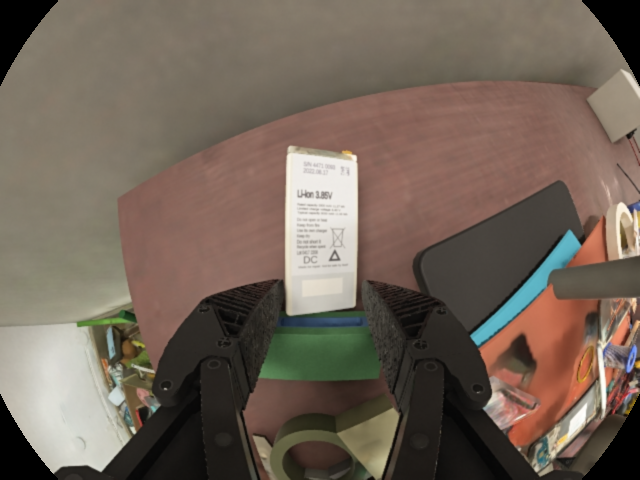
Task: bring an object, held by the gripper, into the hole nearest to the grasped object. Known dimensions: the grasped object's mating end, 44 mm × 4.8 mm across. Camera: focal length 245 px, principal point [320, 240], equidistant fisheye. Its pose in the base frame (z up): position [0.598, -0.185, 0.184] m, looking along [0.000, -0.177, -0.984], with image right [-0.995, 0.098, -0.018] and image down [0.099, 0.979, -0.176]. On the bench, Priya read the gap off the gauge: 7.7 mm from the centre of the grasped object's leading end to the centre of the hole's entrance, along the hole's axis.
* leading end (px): [322, 311]
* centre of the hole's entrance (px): [321, 322]
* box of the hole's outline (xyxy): [279, 317, 363, 325]
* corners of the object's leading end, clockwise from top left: [285, 314], [352, 306], [356, 308], [287, 316]
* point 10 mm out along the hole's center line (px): [321, 307]
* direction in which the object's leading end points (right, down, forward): [-0.01, 1.00, 0.04]
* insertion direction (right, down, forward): [0.01, 0.98, 0.20]
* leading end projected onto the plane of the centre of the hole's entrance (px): [322, 322]
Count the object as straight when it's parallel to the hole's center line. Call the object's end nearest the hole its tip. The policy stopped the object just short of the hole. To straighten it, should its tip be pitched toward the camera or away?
Its tip should be pitched away from the camera.
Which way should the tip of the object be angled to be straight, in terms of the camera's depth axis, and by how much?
Away from the camera, 9°
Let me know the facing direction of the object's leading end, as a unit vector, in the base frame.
[0.11, 0.97, -0.21]
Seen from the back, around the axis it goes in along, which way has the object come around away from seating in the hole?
Counterclockwise
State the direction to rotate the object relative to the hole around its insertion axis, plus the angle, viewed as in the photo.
clockwise, 24°
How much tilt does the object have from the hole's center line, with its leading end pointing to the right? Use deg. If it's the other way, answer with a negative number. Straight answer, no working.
-1
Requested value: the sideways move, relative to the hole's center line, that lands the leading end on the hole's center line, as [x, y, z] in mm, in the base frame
[0.5, -0.2, -0.4]
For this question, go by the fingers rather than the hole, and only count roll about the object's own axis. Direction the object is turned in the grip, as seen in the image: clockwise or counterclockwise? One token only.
counterclockwise
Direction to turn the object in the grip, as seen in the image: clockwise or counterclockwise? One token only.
clockwise
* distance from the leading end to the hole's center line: 0.7 mm
